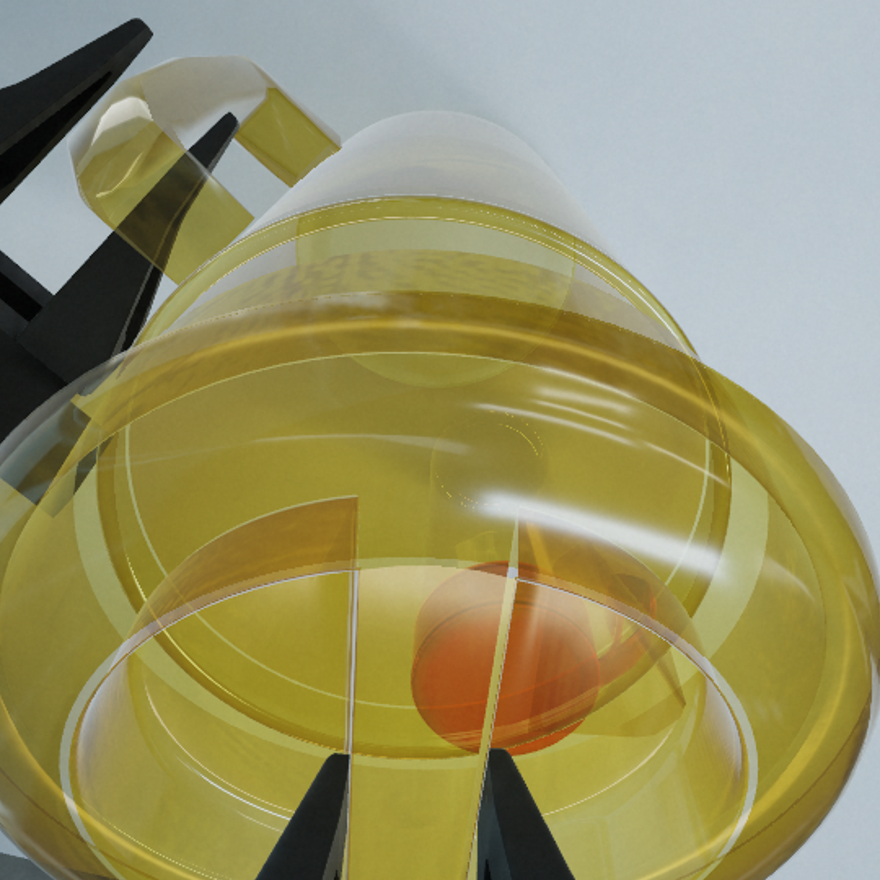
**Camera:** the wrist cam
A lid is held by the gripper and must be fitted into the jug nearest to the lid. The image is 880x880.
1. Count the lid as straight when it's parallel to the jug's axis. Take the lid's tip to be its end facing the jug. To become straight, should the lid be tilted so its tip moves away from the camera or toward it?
It should be tilted so its tip moves away from the camera.
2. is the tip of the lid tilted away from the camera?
no
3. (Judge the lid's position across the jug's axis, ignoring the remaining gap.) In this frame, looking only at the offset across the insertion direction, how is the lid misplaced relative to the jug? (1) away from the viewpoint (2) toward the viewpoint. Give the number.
2
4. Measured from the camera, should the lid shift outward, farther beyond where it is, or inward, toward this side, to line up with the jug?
Outward
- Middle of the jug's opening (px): (418, 518)
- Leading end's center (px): (426, 563)
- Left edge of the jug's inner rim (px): (107, 502)
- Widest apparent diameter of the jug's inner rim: 613 px
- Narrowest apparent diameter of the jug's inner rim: 535 px
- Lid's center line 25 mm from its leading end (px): (421, 664)
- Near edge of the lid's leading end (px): (447, 250)
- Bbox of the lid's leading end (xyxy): [73, 249, 766, 769]
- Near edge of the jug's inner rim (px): (436, 214)
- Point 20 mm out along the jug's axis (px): (414, 565)
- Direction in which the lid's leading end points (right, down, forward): [-0.02, -0.56, 0.83]
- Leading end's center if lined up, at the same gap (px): (411, 611)
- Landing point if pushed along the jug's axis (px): (430, 476)
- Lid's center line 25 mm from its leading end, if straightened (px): (422, 643)
